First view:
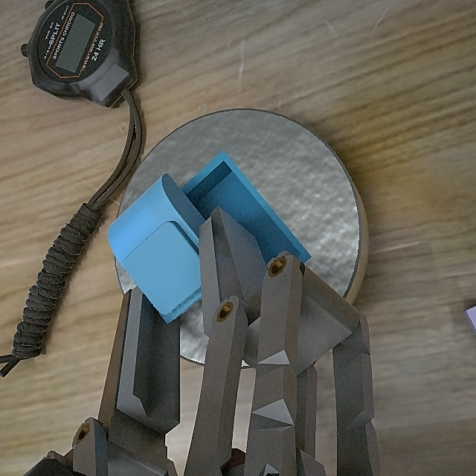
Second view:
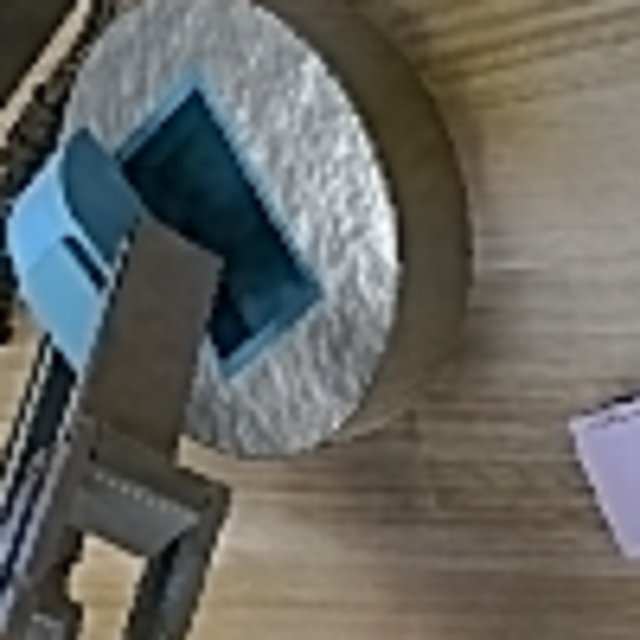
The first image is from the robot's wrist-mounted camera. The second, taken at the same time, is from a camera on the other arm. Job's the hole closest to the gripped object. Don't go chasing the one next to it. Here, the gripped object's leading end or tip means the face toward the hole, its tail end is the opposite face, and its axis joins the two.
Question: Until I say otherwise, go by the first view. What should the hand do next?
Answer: Swing the gripped object's tail end 14 deg toward the top of the picture and 8 deg further from the camera, pivoting on its leading end. Roll it 2 deg anticlockwise, as seen from its tail end. Shift the gripped object 10.2 mm toward the top of the picture and 14.6 mm nearer to the camera. Then slide it straight in.
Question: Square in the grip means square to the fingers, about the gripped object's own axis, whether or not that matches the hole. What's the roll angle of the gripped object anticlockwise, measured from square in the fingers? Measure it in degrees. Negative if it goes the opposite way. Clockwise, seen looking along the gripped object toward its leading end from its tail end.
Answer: -2
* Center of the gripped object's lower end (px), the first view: x=177, y=243
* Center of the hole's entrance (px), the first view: x=227, y=234
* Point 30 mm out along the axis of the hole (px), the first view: x=199, y=222
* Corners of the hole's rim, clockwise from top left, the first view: x=161, y=217, x=223, y=160, x=300, y=254, x=231, y=312
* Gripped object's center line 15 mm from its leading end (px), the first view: x=161, y=248
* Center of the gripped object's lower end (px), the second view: x=119, y=241
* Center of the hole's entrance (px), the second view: x=209, y=226
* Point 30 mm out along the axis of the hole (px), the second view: x=112, y=242
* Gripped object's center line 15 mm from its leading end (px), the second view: x=75, y=267
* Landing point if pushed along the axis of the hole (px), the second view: x=159, y=234
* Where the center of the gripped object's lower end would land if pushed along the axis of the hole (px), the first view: x=189, y=246
